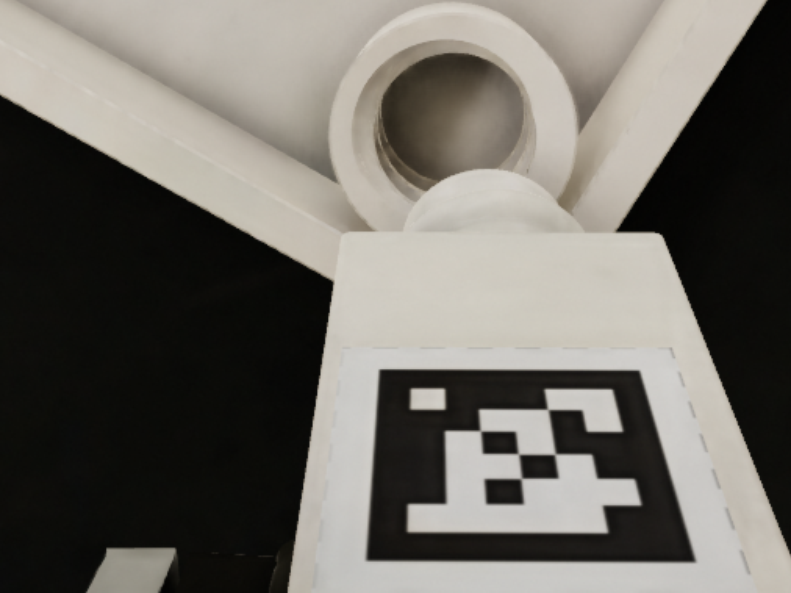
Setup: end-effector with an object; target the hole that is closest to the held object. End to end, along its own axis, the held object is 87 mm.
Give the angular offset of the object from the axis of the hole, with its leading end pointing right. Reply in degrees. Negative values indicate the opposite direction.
-0.6
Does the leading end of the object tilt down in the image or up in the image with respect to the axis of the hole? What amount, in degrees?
up, 13.0 degrees
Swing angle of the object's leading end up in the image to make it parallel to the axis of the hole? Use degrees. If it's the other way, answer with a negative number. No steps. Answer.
-13.0
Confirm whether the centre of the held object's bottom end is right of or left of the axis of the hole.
right
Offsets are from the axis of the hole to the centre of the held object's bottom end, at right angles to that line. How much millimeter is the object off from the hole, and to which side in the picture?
4.6 mm to the right
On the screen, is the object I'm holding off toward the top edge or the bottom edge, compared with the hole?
bottom
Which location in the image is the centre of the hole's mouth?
(446,131)
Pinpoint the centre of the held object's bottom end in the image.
(485,240)
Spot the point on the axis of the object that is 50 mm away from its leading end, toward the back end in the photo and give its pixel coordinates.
(514,540)
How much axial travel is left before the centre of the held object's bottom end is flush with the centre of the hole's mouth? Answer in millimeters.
Hard to tell when looking along the axis: about 8 to 23 mm. A side view would help.
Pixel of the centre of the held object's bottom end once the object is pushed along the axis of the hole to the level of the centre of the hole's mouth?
(481,213)
